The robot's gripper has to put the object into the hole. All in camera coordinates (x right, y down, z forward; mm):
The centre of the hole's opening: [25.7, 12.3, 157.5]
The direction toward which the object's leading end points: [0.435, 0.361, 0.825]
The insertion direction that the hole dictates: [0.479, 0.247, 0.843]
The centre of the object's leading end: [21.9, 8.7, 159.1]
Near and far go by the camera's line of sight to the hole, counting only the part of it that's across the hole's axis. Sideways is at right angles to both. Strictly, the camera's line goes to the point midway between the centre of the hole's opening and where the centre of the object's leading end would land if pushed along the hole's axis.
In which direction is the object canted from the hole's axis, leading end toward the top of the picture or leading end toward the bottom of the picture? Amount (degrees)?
Down, 7°

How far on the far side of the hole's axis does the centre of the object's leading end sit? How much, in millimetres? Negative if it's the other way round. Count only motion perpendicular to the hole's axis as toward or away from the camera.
5.1

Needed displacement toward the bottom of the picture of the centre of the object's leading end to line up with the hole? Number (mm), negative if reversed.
1.3
